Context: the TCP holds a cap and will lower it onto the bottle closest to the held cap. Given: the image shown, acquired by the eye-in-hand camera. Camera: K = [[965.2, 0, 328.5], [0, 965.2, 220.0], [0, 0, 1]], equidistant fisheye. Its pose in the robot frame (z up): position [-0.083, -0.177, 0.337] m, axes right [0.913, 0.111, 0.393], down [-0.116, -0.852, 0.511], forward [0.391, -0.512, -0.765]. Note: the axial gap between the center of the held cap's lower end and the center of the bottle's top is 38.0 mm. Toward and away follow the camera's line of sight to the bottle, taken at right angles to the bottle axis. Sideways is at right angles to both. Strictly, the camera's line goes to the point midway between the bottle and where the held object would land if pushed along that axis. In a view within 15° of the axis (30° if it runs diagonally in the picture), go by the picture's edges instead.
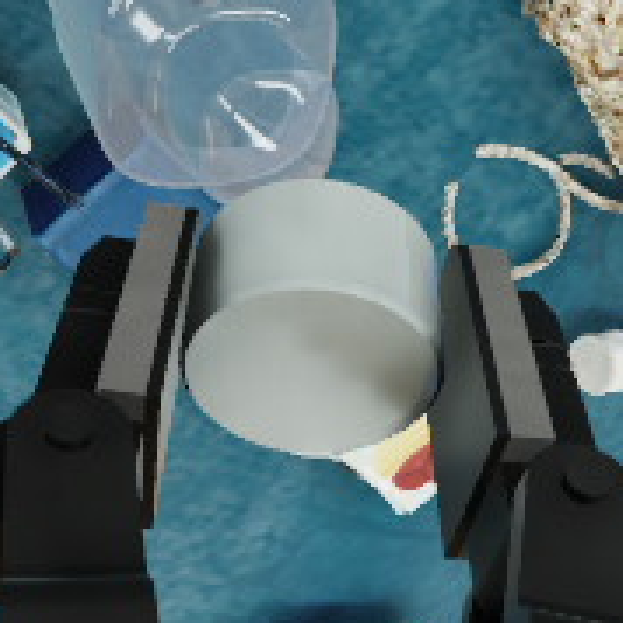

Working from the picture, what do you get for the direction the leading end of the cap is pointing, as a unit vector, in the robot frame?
[0.39, 0.19, -0.90]
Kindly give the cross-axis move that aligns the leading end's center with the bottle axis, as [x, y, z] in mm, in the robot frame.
[7.1, 1.3, 0.0]
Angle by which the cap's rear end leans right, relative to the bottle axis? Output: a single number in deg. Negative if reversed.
-25
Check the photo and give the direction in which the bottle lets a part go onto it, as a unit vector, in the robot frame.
[0.00, 0.00, -1.00]
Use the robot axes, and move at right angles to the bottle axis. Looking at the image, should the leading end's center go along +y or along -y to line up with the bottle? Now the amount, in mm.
1.3 mm +y
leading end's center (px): (315, 275)
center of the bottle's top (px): (269, 139)
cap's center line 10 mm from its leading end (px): (313, 330)
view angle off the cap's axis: 45 degrees
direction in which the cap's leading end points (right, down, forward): [0.02, -0.67, 0.75]
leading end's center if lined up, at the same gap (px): (363, 261)
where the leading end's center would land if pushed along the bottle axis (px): (229, 150)
